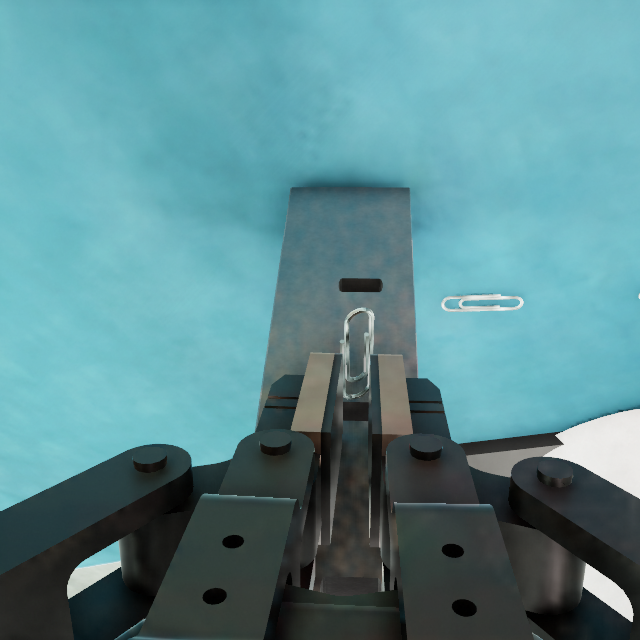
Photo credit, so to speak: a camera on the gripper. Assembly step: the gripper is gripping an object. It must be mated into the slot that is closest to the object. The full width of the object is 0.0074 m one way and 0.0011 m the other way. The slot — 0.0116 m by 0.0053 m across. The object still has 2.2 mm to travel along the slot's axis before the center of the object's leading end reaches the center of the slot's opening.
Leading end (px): [356, 397]
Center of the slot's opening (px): [356, 411]
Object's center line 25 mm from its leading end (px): [356, 320]
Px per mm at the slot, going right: 4.5
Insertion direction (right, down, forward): [0.04, 0.70, 0.71]
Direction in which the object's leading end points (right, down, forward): [0.03, 0.70, 0.72]
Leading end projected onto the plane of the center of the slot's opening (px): [356, 403]
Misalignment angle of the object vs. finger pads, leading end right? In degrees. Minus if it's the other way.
0
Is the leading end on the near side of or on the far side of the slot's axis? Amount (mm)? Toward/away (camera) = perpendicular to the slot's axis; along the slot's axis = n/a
Far side, 2.2 mm
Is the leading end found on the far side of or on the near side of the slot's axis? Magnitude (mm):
Far side, 2.2 mm
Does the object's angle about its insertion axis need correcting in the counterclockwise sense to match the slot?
No.
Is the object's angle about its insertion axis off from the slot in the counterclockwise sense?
Yes.
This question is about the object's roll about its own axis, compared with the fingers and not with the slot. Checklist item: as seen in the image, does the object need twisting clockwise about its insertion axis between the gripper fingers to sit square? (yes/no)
Yes
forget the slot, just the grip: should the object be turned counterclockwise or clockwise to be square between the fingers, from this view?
clockwise
